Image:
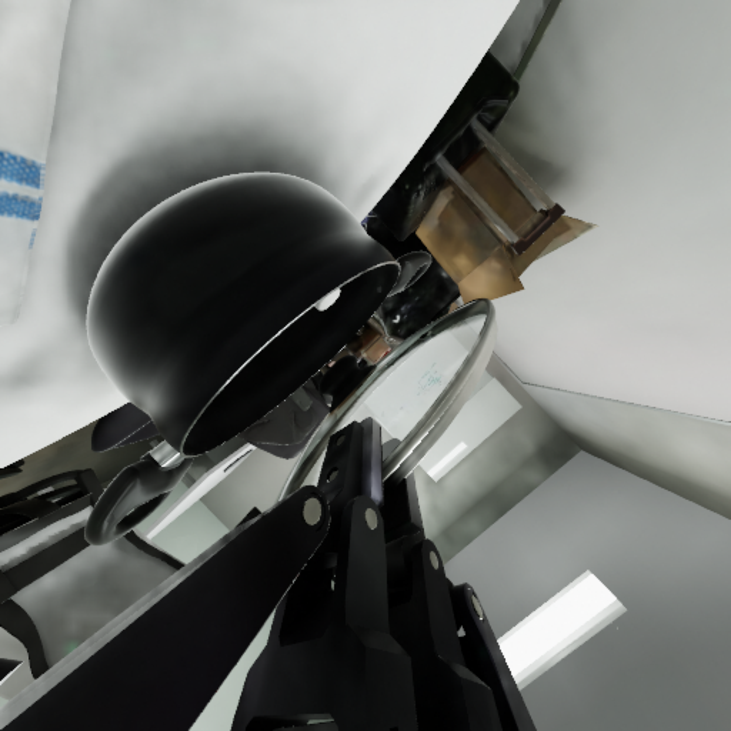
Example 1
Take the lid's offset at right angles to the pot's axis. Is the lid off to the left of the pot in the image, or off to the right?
It's off to the right.
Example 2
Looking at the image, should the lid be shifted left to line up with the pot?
Yes
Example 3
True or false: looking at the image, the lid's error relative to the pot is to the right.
True
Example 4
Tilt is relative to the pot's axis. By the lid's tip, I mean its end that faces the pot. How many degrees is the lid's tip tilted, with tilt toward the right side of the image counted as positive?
-3.1°
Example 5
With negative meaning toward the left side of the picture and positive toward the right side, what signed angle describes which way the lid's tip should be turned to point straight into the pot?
+3.1°
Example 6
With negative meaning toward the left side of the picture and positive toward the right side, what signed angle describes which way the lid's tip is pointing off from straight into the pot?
-3.1°
